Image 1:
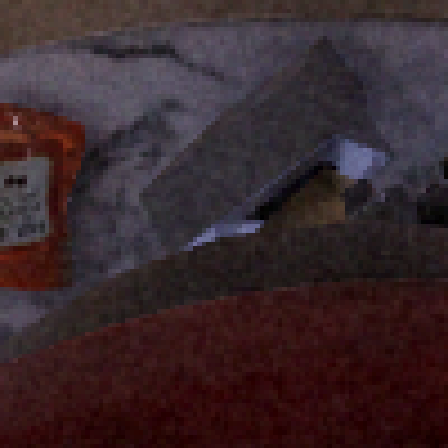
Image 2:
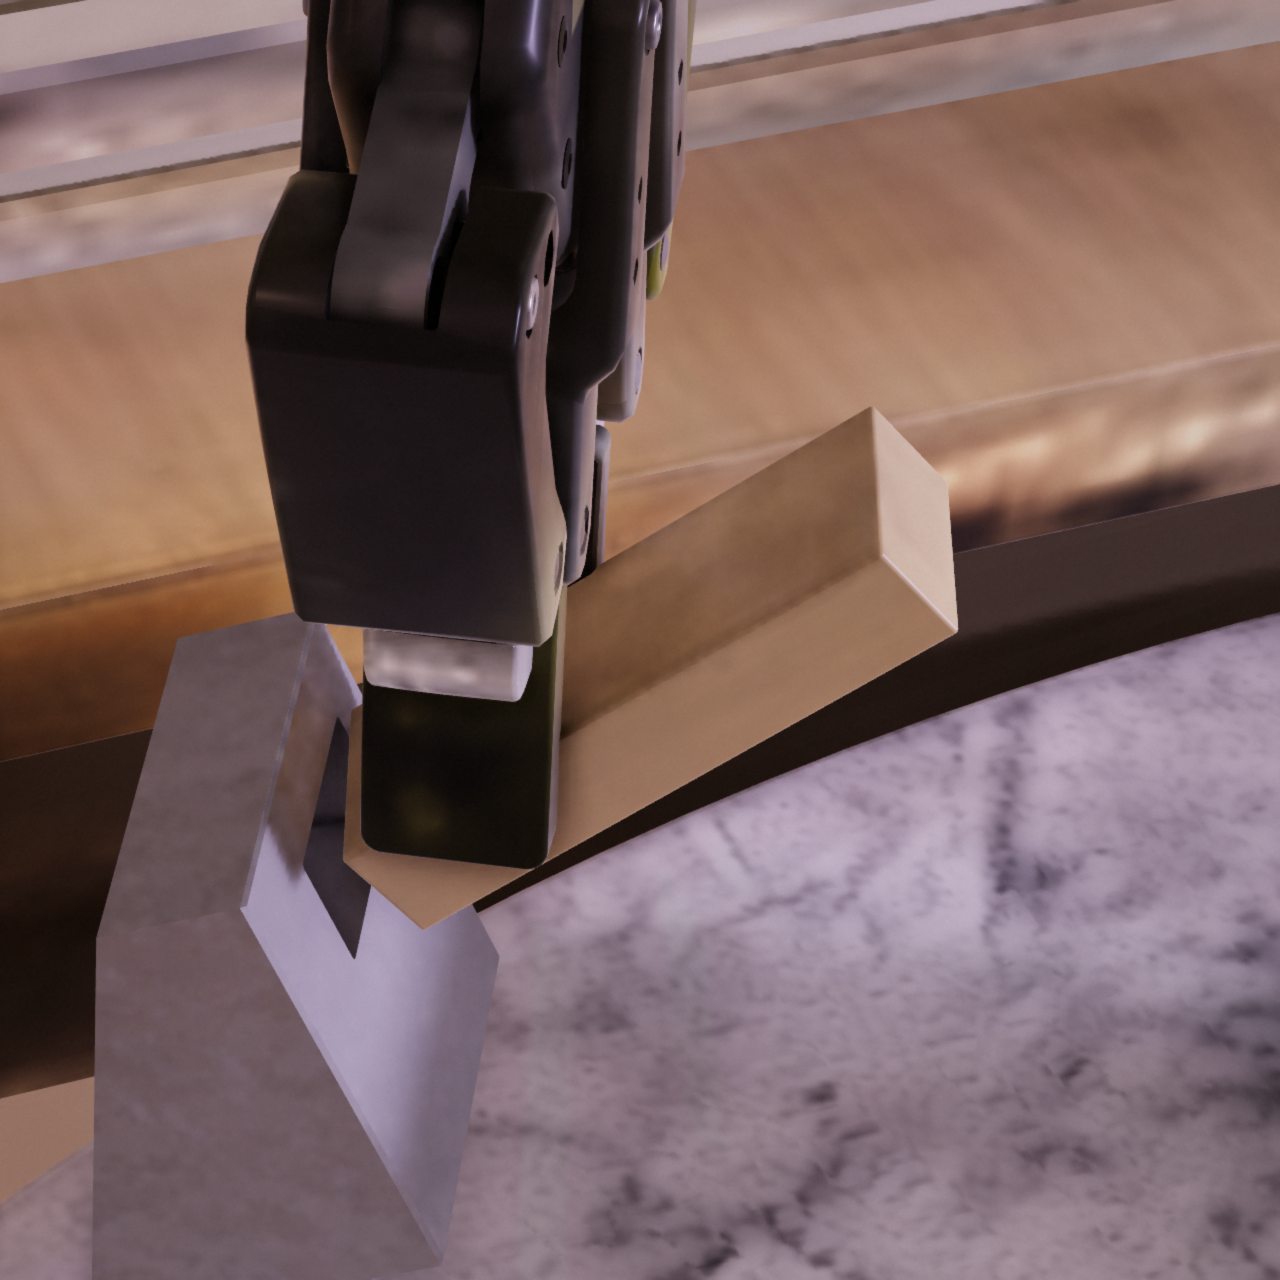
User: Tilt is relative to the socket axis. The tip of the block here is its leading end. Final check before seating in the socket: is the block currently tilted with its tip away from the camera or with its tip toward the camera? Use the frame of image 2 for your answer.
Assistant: It is tilted with its tip 8° away from the camera.

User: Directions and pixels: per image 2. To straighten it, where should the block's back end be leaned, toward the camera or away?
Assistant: It should be leaned away from the camera.

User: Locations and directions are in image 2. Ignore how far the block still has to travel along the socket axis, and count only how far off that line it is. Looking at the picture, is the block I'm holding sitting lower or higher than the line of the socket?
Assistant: higher

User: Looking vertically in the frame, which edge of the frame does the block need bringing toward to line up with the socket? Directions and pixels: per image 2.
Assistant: The bottom edge

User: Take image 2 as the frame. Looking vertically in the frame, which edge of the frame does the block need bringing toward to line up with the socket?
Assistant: The bottom edge

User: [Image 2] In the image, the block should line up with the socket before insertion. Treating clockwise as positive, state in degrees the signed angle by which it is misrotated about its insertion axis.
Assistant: -5°

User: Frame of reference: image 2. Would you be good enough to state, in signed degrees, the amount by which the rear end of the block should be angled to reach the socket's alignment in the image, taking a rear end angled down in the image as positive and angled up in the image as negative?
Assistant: +16°

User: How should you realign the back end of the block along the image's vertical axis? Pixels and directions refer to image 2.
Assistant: Tilt it down

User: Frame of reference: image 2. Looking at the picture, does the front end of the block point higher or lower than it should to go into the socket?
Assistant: lower

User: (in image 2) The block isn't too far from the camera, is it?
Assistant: Yes, it is.
